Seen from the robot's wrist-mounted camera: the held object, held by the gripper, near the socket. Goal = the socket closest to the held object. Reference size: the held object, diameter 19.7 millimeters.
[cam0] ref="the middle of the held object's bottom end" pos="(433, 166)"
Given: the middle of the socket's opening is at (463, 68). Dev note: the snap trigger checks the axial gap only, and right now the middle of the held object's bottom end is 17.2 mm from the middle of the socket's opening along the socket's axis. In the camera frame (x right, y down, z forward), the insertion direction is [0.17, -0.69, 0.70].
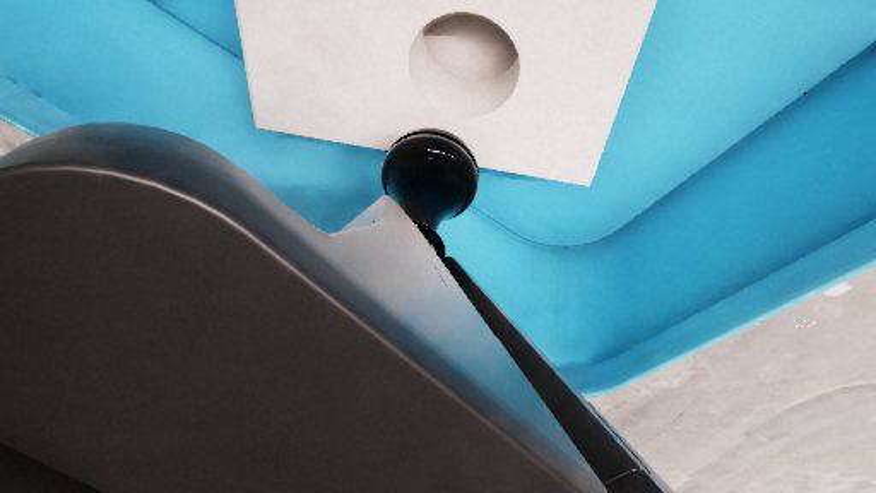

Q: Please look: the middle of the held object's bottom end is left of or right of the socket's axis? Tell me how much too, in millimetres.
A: Left, 0.4 mm

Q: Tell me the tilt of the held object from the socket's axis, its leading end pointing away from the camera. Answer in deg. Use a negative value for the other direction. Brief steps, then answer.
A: If it were straight, the held object would be seen about 38° from end-on
It's seen about 36° from end-on
Its back end leans 38 - 36 = 2° toward the camera, so its leading end points away from the camera
Answer: 2

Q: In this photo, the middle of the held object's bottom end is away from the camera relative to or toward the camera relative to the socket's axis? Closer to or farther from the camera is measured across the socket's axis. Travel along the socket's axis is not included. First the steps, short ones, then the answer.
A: Leading end at (433, 166), socket at (463, 68)
Gap along the axis ≈ 17.2 mm
Pushed straight in, it lands at (446, 121)
Its miss has a component of 56.3 px away from the camera
Scale that way ≈ 4.07 px/mm
Offset = 56.3 / 4.07 = 13.8 mm
Answer: Away

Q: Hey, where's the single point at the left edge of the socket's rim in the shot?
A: (409, 51)

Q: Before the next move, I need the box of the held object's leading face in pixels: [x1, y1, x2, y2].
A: [387, 125, 479, 203]

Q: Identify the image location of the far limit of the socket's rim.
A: (449, 115)

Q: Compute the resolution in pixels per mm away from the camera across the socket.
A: 4.4

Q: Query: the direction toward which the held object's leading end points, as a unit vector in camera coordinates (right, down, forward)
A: [0.16, -0.67, 0.72]
